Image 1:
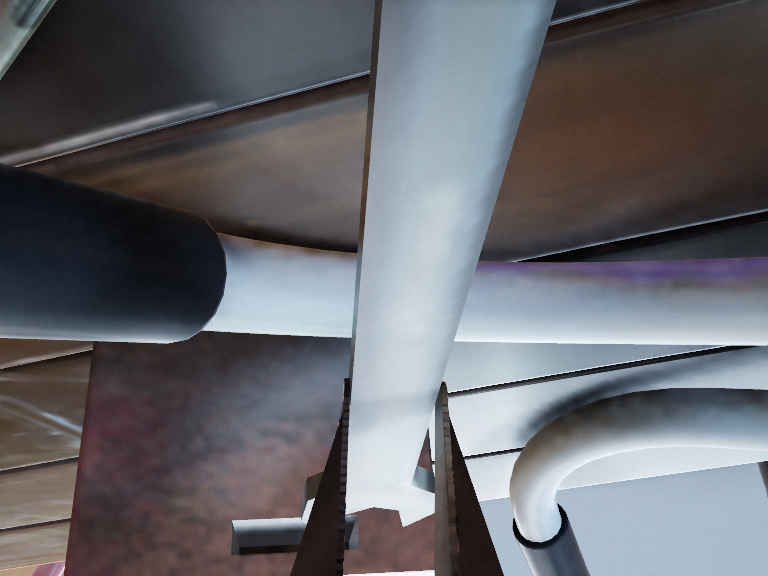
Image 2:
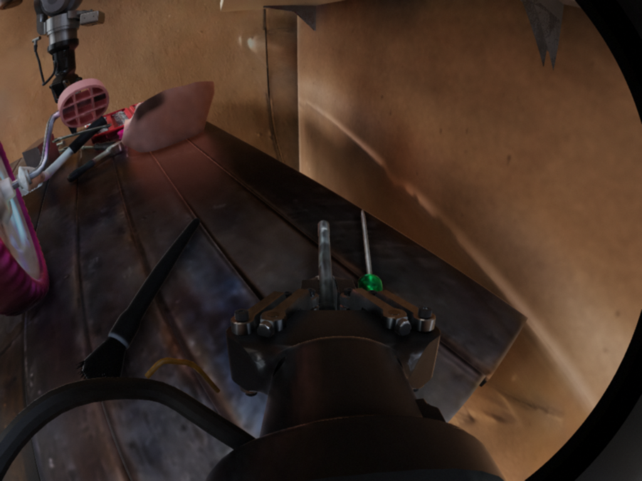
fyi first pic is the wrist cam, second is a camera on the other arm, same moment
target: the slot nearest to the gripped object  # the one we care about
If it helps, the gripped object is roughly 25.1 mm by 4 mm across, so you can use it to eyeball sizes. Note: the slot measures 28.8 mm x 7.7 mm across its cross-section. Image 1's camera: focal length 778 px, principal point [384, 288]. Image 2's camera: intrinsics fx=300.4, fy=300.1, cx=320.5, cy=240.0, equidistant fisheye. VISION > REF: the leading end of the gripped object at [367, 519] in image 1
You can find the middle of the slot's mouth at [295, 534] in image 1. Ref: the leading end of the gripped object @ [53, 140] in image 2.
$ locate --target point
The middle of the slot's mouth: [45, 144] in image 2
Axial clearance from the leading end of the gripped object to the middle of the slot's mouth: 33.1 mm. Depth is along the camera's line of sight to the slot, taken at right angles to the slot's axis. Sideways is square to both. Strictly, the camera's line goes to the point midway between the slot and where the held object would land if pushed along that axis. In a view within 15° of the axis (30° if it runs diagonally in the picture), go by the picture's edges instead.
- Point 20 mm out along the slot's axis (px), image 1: [296, 513]
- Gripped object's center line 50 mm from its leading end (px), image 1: [390, 412]
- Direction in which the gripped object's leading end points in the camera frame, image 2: [-0.94, 0.16, -0.30]
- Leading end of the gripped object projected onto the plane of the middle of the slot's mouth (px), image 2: [42, 145]
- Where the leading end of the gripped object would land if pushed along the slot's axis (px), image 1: [354, 553]

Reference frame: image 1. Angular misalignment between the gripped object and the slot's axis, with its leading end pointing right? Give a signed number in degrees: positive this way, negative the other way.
+1.3

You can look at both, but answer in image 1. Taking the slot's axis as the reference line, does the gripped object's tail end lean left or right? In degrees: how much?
Left, 1.3°

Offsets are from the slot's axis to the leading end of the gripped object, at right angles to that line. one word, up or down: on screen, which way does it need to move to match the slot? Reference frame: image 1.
up

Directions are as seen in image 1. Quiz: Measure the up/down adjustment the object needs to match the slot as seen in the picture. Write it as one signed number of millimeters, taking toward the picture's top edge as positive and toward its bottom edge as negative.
+3.9 mm

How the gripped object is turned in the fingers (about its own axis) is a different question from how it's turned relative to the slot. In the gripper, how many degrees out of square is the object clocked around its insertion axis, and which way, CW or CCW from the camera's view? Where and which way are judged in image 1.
5.4° CCW

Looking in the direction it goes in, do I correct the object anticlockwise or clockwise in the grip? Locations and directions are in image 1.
clockwise

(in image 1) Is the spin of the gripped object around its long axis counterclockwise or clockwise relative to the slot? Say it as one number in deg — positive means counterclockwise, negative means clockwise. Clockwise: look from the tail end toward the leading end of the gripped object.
+0.4

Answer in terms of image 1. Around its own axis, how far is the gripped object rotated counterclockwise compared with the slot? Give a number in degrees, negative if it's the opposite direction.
+0.4

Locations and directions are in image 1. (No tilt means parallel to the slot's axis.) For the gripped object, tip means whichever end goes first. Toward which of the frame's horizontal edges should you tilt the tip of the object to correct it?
Toward the top edge

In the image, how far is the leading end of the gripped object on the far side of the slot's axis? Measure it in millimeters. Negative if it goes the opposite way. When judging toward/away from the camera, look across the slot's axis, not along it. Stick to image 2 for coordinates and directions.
-14.2

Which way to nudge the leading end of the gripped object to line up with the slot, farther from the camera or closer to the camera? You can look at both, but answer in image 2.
Farther

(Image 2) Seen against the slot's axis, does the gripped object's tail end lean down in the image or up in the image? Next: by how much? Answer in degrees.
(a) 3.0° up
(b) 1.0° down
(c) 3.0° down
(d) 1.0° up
c

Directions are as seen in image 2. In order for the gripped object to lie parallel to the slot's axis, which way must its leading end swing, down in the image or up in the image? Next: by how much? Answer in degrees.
Down, 3.0°
